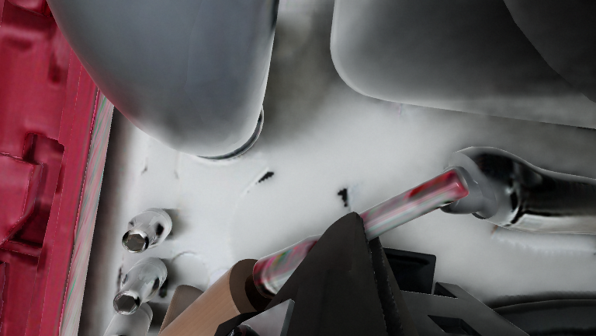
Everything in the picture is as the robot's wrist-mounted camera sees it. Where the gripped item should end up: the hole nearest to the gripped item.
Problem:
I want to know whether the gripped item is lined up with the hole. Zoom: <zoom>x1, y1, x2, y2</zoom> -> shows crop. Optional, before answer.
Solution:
<zoom>200, 126, 410, 336</zoom>
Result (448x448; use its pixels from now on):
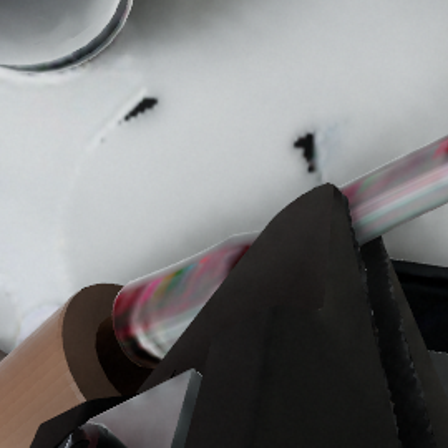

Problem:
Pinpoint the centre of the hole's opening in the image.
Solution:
(135, 359)

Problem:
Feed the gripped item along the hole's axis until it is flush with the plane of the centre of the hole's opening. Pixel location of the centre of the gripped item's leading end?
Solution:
(124, 339)

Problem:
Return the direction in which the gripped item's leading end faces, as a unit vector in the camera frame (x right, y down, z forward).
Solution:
[-0.76, 0.46, 0.45]

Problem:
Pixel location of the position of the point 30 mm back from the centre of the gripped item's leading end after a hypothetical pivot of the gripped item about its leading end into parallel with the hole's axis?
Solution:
(328, 165)

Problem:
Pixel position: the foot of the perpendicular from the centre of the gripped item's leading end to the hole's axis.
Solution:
(148, 348)

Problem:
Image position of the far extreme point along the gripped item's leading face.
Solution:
(158, 311)

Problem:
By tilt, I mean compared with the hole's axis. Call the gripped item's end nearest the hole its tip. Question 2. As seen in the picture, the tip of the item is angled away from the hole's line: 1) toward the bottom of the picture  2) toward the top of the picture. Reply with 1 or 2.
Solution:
2

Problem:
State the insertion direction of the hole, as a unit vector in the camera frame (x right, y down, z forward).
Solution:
[-0.64, 0.63, 0.43]

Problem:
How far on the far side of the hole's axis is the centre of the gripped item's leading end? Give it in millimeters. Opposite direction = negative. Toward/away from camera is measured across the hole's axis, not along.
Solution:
0.6

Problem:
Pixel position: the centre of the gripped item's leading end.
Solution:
(137, 328)

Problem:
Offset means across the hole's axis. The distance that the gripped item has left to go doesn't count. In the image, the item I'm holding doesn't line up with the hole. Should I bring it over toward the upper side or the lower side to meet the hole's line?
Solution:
lower

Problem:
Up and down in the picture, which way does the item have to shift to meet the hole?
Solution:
Down

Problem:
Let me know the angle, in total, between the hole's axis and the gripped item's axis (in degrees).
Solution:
12.0°
